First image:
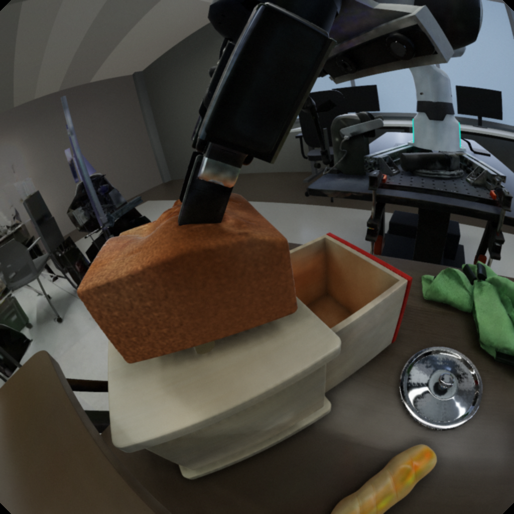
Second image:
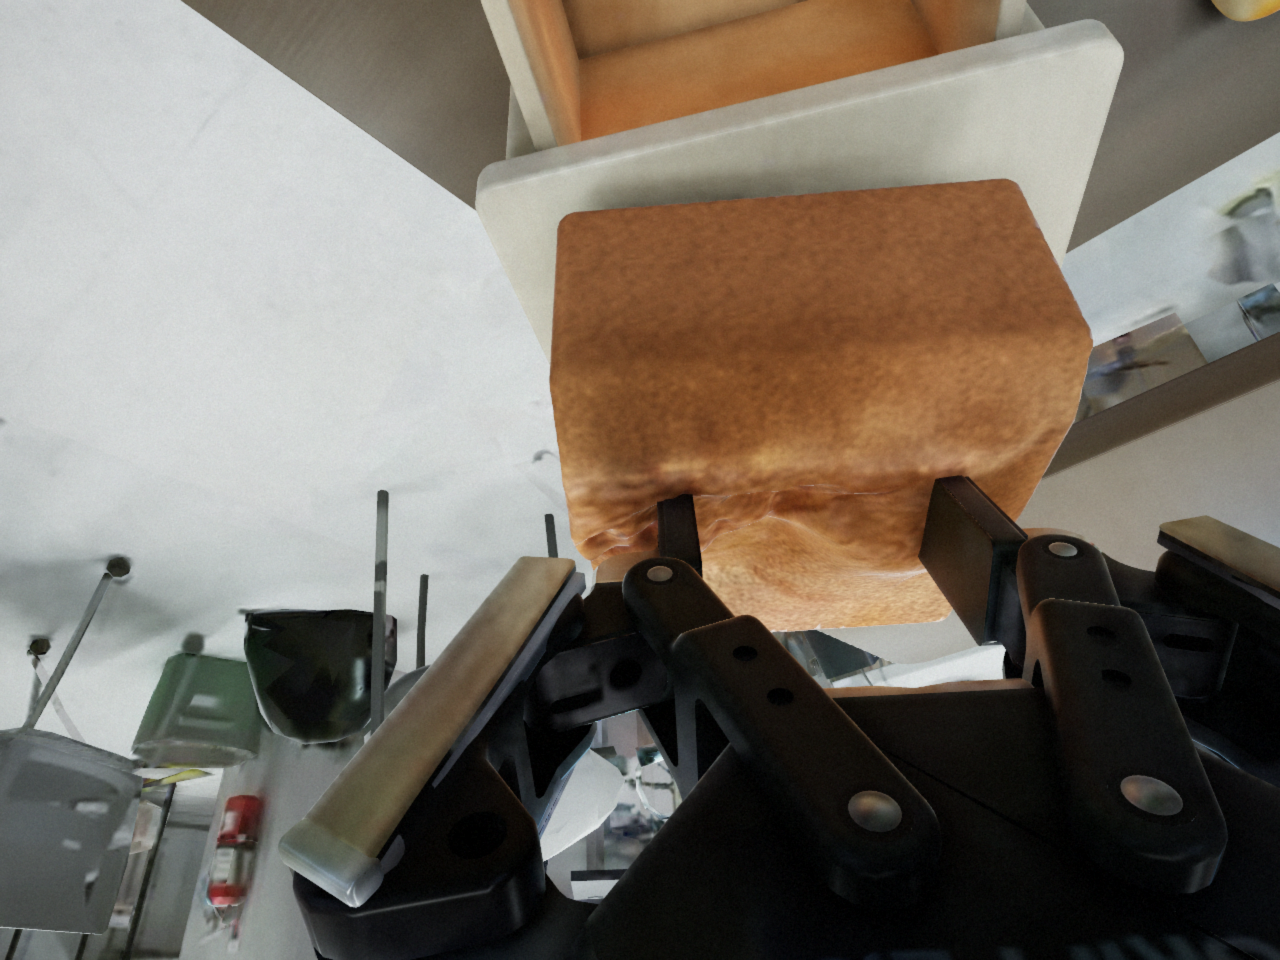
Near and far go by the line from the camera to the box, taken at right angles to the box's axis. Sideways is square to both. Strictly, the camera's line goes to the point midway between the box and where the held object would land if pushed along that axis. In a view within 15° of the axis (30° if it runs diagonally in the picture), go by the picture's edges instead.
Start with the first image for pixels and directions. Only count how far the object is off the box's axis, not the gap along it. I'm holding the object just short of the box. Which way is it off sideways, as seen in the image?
Right.
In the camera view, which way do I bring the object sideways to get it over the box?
To the left
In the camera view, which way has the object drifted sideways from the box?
To the right
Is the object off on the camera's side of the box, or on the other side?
the other side
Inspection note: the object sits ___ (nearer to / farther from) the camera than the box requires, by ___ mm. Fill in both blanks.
Farther from, 9.8 mm
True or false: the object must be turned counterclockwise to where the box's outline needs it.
True
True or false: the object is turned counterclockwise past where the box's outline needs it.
False
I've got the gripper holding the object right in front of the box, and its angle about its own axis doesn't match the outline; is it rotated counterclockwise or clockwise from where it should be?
It's rotated 9° clockwise from where it should be.
